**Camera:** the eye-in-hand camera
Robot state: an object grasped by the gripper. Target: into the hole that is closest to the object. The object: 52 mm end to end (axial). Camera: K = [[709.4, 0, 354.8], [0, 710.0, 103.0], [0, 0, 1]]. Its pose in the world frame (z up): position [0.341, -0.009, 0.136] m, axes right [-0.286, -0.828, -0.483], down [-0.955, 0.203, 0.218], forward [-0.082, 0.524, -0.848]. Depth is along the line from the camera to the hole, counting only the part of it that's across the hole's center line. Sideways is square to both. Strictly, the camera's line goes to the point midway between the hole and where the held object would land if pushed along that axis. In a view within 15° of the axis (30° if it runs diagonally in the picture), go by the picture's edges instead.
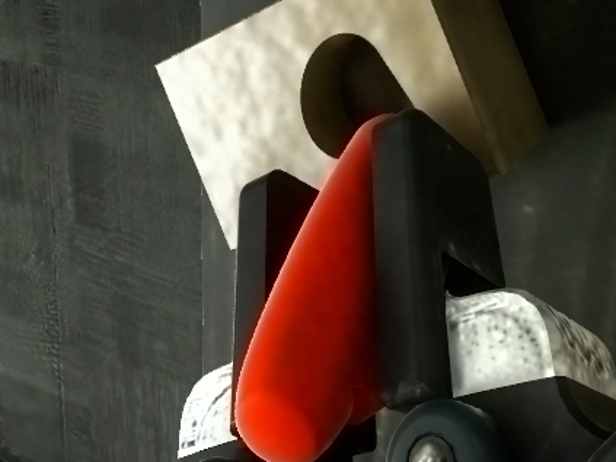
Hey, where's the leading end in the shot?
(405, 169)

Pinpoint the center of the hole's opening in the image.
(352, 101)

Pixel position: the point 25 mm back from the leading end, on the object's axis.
(360, 272)

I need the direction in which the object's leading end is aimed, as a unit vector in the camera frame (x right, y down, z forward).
[0.30, -0.49, 0.82]

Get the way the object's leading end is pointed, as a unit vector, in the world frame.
[0.31, 0.08, -0.95]

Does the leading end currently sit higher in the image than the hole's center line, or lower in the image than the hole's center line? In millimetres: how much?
14.5 mm lower

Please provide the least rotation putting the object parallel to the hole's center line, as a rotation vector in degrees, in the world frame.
[-5, 18, 0]

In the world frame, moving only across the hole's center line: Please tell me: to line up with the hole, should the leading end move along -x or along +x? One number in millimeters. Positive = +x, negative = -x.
12.5

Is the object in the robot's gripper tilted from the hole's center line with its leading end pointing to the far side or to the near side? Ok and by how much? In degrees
0 degrees

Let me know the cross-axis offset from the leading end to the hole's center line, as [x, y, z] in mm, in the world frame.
[12.5, 9.3, 0.0]

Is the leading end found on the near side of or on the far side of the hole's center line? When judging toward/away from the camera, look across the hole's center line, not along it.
Near side

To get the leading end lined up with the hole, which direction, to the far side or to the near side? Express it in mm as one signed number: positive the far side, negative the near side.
5.8

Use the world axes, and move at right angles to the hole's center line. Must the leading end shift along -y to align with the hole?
No
